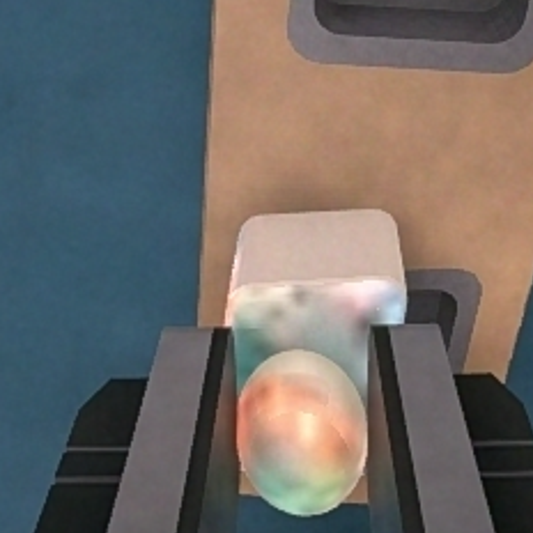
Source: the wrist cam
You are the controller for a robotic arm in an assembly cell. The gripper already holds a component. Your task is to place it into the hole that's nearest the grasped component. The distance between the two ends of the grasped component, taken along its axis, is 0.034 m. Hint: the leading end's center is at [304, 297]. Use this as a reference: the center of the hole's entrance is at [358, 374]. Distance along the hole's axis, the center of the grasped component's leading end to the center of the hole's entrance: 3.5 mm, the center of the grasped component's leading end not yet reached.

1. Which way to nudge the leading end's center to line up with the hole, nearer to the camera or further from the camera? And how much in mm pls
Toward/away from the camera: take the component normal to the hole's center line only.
further, 16.3 mm
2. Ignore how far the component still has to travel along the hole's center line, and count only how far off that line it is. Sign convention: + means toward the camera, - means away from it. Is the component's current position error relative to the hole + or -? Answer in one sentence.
The error is +.
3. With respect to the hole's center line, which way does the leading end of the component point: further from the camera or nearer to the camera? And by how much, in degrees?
further, 4 degrees
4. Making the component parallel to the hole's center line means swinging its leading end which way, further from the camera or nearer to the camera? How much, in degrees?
nearer, 4 degrees
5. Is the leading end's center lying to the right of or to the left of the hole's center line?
left
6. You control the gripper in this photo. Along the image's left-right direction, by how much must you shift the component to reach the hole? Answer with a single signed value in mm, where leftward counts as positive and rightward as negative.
-7.2 mm
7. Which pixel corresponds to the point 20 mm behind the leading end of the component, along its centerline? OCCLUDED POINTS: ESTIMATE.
[301, 386]
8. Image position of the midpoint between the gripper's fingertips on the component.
[303, 441]
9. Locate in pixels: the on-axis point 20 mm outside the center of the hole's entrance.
[363, 475]
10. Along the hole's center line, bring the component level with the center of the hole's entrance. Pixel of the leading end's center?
[305, 282]
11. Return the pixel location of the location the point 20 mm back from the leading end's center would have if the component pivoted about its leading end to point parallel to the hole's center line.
[302, 397]
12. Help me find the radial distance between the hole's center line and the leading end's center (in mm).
17.9 mm
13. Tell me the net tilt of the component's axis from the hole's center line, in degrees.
4 degrees
